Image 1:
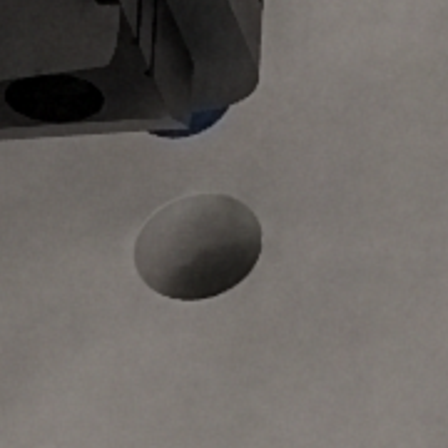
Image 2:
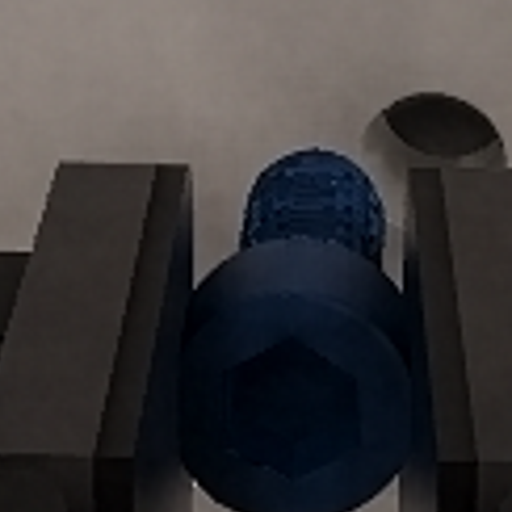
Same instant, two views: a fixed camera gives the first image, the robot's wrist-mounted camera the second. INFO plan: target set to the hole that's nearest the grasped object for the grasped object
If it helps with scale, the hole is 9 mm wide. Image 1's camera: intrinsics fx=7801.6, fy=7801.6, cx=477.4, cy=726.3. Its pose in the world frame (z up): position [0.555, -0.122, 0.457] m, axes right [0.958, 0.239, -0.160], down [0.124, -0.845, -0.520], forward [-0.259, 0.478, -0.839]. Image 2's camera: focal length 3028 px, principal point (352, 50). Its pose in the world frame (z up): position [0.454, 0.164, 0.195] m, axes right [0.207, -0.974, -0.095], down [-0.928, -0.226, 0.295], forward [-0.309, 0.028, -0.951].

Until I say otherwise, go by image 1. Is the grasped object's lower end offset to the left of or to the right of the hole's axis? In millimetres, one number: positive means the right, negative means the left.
2.0
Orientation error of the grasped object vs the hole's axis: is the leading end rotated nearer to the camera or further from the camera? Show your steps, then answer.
Leading end at (177, 92)
10 mm back along its center line: (148, 13)
If it were straight, that would be at (148, 5)
The difference has a component of 7.2 px nearer to the camera
At about 11.51 px/mm, that's 7.2 / 11.51 = 0.6 mm
Its tail end leans asin(0.6 / 10) = 3° that way, so its leading end points further from the camera
So: Further
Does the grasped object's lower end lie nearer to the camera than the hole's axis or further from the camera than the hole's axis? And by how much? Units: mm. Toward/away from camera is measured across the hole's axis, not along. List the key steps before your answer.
Image 1: leading end at (177, 92), hole at (197, 245)
Image 2: leading end at (315, 215), hole at (431, 165)
Let g be the gap along the axis, d the offset away from image 1's camera, and s the offset to the right in image 1
s ≈ 2.0 mm
In image 1 it looks 10.5 mm out along the axis: 0.6 g + 0.8 d = 10.5
In image 2 it looks -6.0 mm across the axis (right is positive): -0.88 d - 0.48 s = -6.0
Solving: g = 9.9 mm, d = 5.7 mm
So: 5.7 mm further
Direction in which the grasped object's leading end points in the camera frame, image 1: [0.16, 0.46, 0.87]
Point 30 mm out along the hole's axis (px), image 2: (390, 356)
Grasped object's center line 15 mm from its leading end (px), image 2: (303, 312)
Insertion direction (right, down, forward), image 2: [0.10, -0.29, 0.95]
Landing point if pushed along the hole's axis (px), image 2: (332, 160)
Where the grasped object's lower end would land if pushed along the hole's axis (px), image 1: (203, 173)
